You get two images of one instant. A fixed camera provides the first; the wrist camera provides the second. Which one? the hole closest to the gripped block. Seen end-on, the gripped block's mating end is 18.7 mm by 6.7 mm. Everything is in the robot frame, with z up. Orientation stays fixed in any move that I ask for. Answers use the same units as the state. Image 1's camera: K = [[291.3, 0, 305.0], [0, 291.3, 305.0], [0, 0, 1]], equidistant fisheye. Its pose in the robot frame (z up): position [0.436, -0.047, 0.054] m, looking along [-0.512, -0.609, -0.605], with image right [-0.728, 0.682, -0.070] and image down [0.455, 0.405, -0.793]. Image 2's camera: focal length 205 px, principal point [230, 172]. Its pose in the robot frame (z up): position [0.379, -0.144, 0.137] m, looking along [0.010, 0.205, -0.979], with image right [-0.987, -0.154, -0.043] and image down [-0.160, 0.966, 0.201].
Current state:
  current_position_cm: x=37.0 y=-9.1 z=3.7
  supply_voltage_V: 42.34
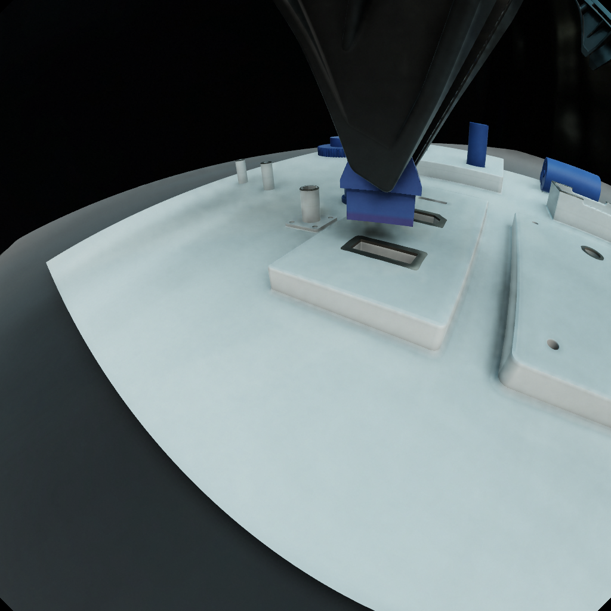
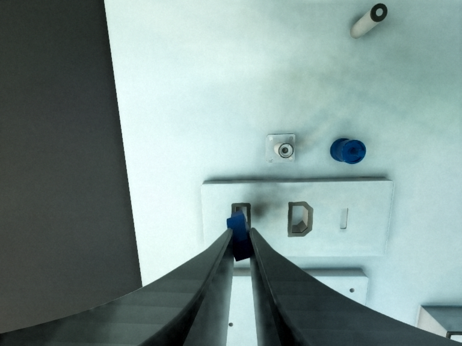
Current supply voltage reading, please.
42.34 V

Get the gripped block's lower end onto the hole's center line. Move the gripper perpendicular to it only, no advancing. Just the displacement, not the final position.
x=0.0 y=0.2 z=0.0
